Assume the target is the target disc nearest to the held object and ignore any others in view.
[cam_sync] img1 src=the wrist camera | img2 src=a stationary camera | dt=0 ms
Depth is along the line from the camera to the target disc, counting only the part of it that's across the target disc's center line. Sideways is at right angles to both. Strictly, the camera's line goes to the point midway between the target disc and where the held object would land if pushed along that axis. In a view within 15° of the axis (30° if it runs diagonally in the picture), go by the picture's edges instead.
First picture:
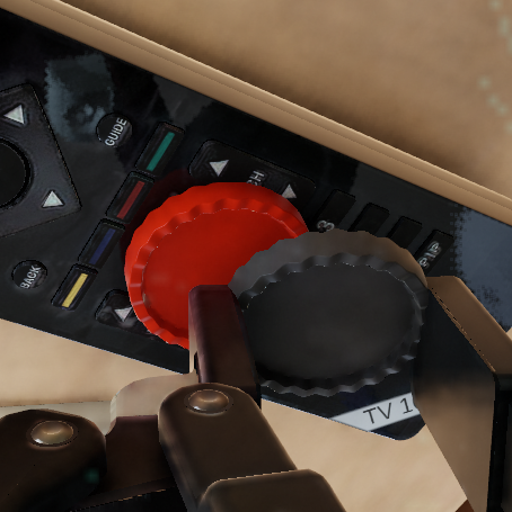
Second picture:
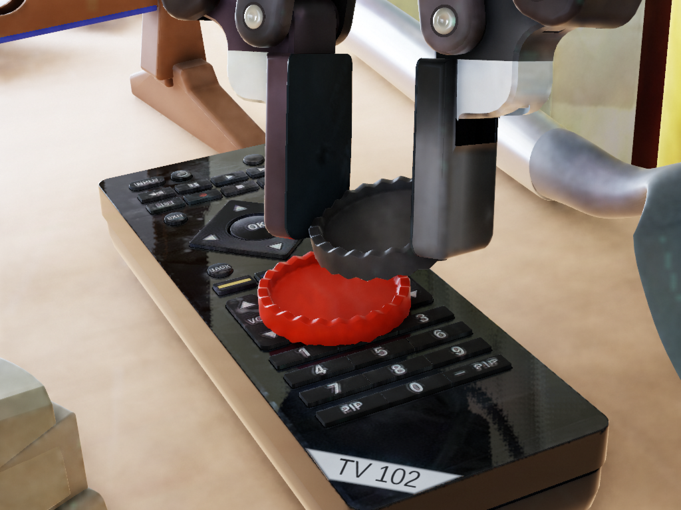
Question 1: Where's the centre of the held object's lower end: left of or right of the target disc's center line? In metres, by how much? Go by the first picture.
0.0135 m right
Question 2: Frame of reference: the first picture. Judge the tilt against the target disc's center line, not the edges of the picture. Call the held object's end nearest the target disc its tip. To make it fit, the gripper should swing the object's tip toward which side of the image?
Left
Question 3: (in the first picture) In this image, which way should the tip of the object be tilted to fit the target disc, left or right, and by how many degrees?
Left, 9 degrees
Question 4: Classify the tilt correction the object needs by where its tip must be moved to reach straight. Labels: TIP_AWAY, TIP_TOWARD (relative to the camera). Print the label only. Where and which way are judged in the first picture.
TIP_AWAY
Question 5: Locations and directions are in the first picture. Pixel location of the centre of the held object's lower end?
[321, 302]
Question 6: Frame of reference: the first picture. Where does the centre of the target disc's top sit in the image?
[224, 280]
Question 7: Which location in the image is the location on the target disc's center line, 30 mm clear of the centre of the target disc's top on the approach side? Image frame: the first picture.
[268, 406]
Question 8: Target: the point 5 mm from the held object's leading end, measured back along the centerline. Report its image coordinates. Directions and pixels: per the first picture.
[327, 325]
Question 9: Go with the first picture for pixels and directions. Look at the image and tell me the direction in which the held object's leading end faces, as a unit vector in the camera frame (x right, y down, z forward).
[-0.02, -0.65, 0.76]
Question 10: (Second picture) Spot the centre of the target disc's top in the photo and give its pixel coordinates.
[333, 283]
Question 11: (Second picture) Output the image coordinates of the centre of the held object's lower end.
[392, 239]
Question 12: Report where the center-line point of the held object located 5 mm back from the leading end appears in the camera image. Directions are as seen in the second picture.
[387, 218]
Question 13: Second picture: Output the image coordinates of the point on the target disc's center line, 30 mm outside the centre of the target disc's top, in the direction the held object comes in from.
[327, 155]
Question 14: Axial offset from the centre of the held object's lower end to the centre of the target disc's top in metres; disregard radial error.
0.0124 m
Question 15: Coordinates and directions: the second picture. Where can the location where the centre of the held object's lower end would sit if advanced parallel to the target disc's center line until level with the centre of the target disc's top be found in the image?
[393, 291]
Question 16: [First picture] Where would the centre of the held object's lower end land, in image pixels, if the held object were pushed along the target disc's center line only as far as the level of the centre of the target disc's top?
[300, 255]
